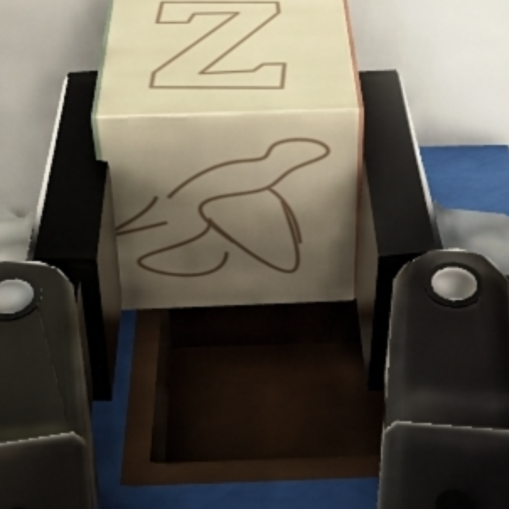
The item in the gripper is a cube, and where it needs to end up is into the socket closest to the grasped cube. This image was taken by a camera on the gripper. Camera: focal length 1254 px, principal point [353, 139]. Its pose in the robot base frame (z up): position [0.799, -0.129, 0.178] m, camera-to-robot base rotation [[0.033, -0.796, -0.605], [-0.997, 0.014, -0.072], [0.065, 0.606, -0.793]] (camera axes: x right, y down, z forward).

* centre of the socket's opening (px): [298, 348]
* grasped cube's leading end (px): [237, 230]
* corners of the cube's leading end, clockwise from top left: [130, 168], [341, 161], [358, 301], [115, 311]
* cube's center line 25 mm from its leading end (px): [229, 75]
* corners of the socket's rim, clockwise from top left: [164, 259], [421, 253], [454, 452], [149, 463]
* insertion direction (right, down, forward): [-0.03, 0.80, 0.61]
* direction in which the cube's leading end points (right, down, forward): [-0.02, 0.81, 0.59]
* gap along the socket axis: 7 mm
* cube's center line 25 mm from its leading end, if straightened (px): [232, 78]
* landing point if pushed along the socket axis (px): [238, 269]
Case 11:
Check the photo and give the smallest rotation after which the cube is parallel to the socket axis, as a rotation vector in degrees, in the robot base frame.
[0, -1, -1]
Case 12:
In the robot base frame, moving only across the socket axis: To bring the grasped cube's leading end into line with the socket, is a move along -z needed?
no
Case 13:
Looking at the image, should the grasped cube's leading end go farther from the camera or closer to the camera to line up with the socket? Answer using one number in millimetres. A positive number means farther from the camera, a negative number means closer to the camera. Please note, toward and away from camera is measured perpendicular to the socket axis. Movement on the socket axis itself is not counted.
-15
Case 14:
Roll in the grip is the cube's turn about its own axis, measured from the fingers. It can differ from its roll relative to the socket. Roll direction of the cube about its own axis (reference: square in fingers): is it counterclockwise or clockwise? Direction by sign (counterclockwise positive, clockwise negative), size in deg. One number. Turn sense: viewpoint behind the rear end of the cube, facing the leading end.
-0.5
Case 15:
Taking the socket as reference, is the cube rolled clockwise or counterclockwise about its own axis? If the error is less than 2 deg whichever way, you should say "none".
none
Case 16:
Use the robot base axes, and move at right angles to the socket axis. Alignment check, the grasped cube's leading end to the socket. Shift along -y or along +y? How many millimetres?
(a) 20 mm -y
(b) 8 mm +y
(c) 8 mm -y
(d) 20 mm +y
c
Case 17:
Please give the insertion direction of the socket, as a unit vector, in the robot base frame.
[-1.00, 0.00, 0.00]
